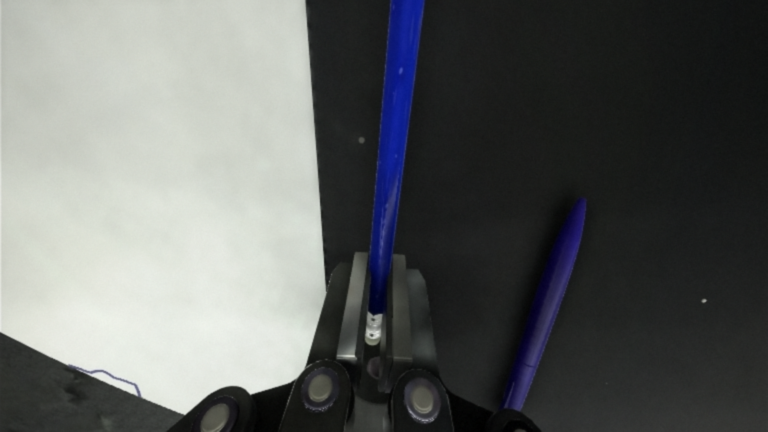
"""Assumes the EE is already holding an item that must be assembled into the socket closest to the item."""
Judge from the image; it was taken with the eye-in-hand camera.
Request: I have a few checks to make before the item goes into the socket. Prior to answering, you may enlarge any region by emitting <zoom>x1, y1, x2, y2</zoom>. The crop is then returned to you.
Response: <zoom>290, 240, 440, 390</zoom>
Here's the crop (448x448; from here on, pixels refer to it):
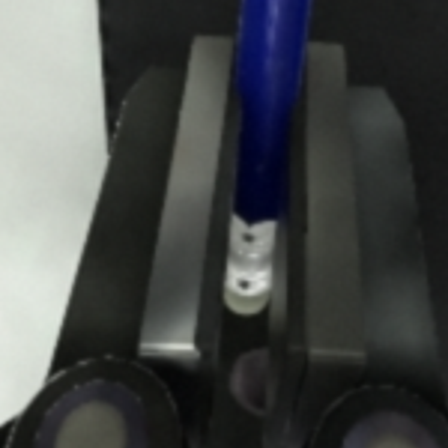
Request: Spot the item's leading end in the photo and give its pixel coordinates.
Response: [245, 302]
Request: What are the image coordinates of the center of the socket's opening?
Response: [267, 380]
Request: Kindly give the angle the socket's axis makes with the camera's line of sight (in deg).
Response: 40°
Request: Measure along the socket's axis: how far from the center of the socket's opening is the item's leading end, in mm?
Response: 8.9 mm
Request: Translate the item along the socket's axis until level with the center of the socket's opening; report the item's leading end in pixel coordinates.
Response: [241, 355]
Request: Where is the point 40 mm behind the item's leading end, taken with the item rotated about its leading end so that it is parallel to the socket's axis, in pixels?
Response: [265, 22]
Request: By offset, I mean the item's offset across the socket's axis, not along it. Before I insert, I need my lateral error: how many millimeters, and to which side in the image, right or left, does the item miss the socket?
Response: 3.6 mm, left
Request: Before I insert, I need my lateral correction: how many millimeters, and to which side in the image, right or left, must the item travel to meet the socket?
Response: 3.6 mm, right
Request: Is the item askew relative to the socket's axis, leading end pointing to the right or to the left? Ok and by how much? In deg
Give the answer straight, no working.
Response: Left, 1°
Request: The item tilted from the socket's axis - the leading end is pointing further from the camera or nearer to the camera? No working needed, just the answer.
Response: Further
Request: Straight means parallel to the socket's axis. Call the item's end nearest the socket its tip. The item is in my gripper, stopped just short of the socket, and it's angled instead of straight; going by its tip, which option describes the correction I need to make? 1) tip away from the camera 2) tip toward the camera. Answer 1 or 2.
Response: 2
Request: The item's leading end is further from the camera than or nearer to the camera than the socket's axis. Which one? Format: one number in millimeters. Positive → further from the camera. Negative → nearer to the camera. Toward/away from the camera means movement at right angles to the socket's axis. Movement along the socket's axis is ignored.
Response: 3.3
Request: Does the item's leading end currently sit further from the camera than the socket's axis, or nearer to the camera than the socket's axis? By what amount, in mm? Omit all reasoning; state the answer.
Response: Further, 3.3 mm
